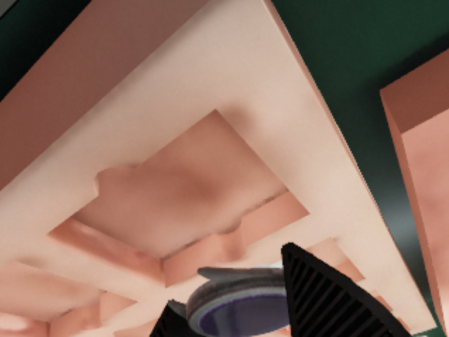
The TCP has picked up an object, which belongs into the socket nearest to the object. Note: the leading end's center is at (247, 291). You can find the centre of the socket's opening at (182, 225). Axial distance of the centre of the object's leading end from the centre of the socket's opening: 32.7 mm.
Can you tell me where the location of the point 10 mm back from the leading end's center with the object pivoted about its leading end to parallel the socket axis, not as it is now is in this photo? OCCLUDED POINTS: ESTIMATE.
(251, 318)

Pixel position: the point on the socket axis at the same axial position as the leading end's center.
(190, 303)

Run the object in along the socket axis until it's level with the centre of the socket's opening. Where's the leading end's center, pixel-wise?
(233, 215)

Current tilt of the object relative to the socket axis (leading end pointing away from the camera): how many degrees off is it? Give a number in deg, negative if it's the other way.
0

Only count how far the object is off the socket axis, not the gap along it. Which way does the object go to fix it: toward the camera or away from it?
Away from the camera, 2.7 mm.

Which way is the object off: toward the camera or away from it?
Toward the camera, 2.7 mm.

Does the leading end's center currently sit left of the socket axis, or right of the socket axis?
right

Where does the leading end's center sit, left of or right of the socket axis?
right
